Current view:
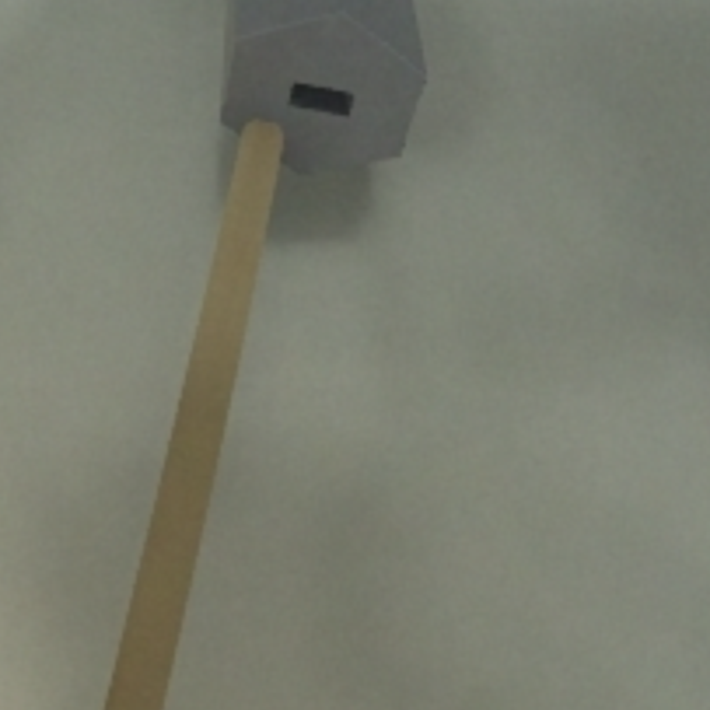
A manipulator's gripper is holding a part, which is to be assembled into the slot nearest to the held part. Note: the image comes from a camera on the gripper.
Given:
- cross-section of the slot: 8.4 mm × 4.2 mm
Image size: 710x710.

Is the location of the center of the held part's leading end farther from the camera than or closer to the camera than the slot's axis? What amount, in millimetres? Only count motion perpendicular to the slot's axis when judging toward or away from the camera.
farther, 3 mm
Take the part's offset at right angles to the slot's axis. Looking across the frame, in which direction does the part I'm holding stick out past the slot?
To the left.
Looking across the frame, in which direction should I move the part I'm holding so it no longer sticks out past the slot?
To the right.
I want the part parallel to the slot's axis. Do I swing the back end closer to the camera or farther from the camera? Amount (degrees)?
closer, 2°
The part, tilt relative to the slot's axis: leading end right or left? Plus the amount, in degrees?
right, 7°
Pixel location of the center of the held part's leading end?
x=265, y=125
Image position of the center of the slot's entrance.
x=321, y=99
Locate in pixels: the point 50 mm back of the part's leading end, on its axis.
x=205, y=398
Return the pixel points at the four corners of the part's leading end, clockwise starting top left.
x=248, y=118, x=283, y=126, x=282, y=132, x=247, y=124
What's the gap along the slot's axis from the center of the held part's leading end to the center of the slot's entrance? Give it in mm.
2 mm
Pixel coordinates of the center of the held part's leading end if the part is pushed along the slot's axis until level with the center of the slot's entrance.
x=265, y=117
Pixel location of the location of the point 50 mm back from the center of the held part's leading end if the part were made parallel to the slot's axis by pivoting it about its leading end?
x=257, y=391
